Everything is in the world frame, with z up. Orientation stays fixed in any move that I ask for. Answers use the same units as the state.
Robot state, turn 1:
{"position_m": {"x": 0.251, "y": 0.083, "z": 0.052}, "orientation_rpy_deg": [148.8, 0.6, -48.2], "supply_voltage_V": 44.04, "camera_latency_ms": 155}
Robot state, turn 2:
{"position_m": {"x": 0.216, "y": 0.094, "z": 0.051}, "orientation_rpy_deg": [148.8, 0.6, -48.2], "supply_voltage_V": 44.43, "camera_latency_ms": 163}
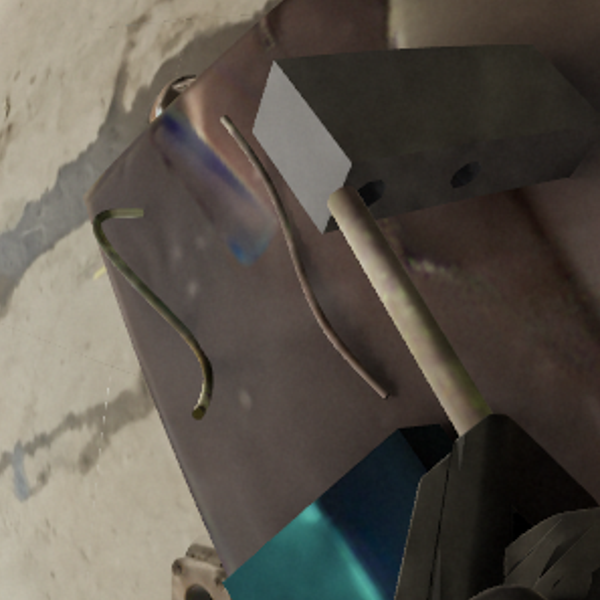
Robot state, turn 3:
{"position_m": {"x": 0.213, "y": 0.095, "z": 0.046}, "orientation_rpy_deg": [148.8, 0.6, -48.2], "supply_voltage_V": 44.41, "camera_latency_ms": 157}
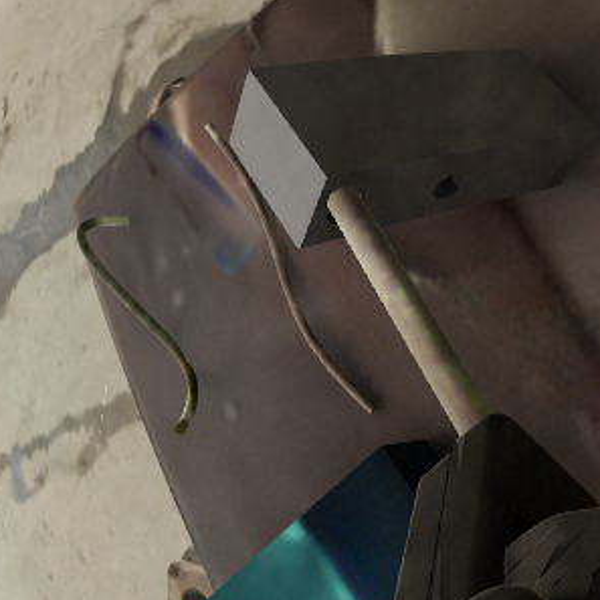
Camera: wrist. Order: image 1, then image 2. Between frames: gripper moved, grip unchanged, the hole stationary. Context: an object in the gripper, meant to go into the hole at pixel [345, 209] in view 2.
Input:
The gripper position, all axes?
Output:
{"x": 0.213, "y": 0.095, "z": 0.046}
